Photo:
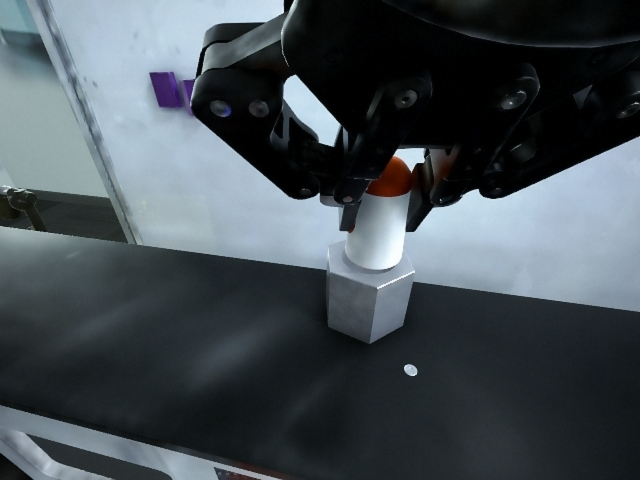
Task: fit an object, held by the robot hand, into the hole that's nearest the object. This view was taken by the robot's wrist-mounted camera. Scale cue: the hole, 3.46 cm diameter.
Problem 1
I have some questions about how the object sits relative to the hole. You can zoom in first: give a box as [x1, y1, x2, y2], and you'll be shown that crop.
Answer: [240, 100, 470, 330]
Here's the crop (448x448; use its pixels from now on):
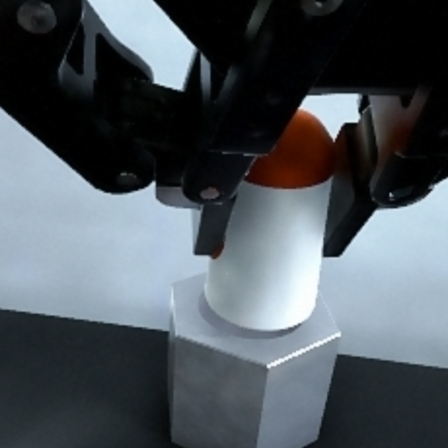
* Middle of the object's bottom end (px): [258, 296]
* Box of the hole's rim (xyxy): [197, 278, 304, 339]
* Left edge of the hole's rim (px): [198, 299]
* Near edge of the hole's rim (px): [246, 338]
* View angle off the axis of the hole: 56 degrees
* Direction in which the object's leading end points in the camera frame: [-0.01, 0.81, 0.59]
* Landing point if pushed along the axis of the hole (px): [256, 317]

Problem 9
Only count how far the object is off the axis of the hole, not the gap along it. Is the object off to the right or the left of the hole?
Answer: It's off to the right.

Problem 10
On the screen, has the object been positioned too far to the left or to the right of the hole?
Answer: It has been positioned too far to the right.

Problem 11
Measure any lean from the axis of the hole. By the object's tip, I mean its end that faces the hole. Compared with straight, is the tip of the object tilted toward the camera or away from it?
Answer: The tip is tilted 4° away from the camera.

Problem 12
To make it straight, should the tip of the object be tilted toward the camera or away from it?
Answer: The tip should be tilted 4° toward the camera.

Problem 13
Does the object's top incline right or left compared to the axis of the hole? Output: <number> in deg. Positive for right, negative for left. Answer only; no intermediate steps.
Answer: 1

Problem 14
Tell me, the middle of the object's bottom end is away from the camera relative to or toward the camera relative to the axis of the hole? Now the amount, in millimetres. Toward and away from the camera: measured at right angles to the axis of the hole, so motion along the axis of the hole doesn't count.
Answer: Toward, 5.9 mm

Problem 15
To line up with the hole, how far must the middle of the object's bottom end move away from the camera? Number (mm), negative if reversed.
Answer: 5.9
